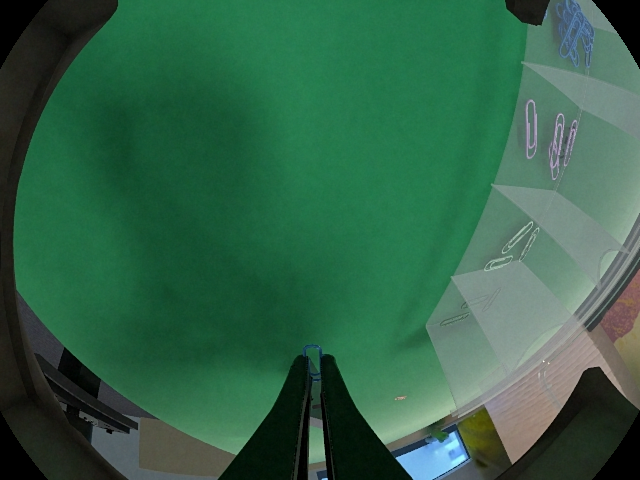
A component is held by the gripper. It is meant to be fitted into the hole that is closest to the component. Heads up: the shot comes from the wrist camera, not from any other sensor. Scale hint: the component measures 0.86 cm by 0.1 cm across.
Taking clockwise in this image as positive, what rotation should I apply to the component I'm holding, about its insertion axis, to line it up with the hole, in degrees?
-12°

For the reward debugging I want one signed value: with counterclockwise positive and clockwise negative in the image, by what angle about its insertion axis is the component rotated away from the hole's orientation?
-12°

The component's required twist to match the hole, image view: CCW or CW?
CCW

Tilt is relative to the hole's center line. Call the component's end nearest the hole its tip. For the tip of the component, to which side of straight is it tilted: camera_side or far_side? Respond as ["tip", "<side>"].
["tip", "camera_side"]

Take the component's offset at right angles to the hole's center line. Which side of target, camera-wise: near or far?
Far.

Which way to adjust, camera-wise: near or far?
Near.

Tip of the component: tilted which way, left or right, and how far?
2° to the right

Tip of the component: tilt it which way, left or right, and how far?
2° to the left

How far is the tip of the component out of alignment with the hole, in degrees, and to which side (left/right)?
2 degrees, right

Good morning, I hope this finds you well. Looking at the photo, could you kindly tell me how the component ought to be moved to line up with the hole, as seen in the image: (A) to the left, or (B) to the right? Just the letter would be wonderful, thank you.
B
